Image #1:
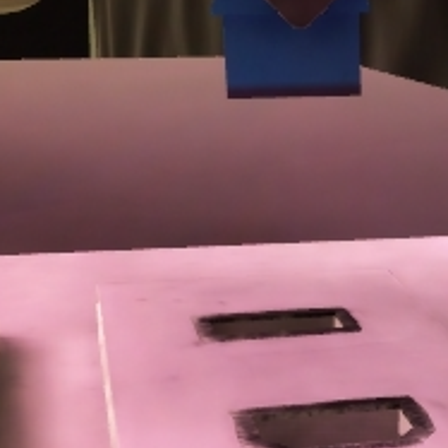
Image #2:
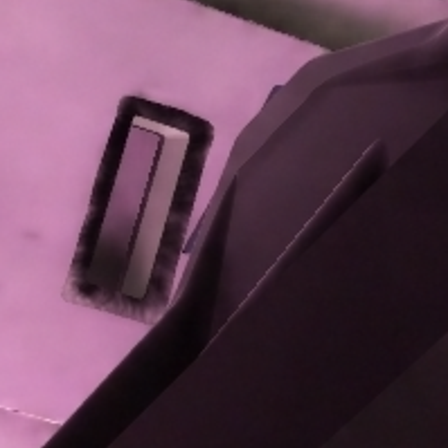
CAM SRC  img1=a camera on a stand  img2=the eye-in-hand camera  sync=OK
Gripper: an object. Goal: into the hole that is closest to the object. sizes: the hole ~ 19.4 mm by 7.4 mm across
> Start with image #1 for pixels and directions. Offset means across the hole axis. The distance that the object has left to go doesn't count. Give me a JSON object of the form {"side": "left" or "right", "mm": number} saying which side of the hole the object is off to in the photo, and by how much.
{"side": "right", "mm": 2}

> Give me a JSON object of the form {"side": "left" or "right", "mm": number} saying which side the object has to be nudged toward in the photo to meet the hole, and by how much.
{"side": "left", "mm": 2}

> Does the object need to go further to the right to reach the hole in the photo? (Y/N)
N

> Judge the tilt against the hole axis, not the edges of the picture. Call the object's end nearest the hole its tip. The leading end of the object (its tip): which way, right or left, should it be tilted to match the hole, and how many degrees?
Left, 3°

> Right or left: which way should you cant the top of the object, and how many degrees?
Right, 3 degrees

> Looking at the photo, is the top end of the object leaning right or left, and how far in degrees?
Left, 3°

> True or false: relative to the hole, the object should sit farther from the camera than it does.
False

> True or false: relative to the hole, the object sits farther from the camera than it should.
True

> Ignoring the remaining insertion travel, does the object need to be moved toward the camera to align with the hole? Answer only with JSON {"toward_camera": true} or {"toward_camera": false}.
{"toward_camera": true}
